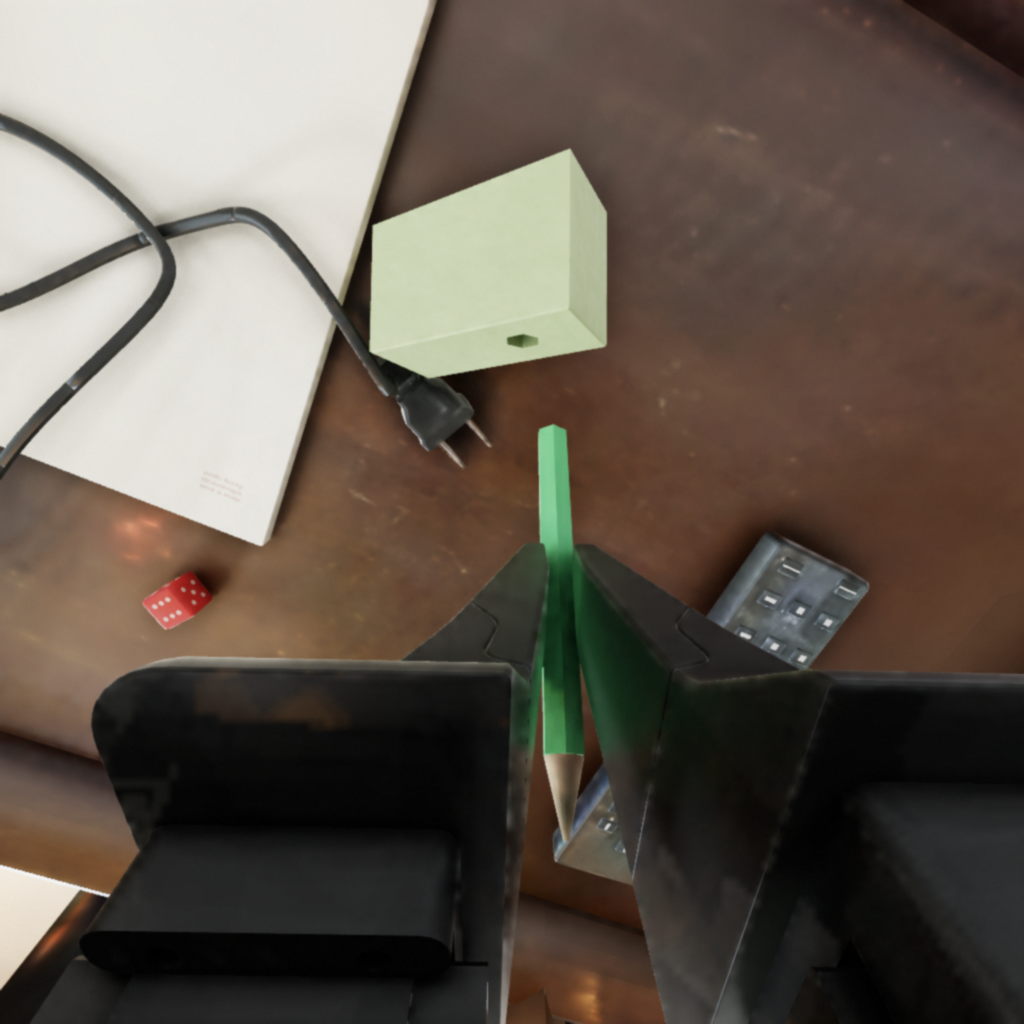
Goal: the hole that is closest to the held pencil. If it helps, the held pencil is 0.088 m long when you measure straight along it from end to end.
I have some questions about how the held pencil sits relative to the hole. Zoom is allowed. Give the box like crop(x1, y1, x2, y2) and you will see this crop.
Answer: crop(440, 280, 730, 570)
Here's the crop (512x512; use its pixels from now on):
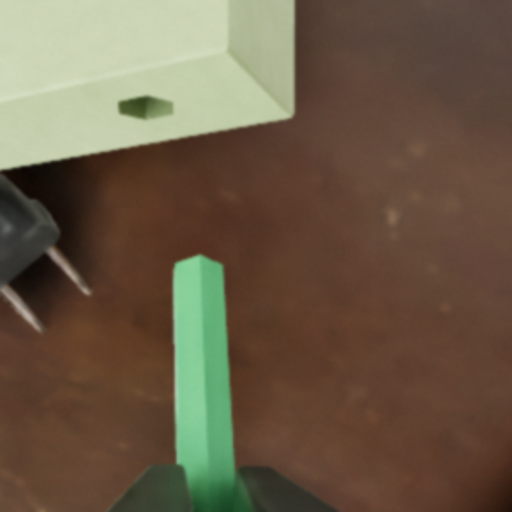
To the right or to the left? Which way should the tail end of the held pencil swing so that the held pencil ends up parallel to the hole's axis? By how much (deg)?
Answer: 1 deg left
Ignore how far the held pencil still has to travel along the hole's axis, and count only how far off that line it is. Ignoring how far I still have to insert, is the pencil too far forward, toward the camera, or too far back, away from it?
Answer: It's too far back.
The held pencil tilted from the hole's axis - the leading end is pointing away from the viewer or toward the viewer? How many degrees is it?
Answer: 31 deg away
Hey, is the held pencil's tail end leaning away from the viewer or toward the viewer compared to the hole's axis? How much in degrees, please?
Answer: 31 deg toward
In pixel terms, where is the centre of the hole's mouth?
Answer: (146, 108)
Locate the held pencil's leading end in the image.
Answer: (197, 272)
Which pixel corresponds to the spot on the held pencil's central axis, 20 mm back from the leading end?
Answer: (201, 384)
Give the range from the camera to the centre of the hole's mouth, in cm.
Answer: 13.0 cm
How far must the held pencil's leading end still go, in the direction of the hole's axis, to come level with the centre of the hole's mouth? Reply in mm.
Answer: 21 mm
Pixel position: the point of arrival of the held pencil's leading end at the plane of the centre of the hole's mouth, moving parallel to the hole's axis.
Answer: (198, 132)
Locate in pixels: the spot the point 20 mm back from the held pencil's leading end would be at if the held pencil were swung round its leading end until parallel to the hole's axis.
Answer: (196, 409)
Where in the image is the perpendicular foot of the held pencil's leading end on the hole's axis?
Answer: (144, 258)
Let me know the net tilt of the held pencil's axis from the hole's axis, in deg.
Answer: 31
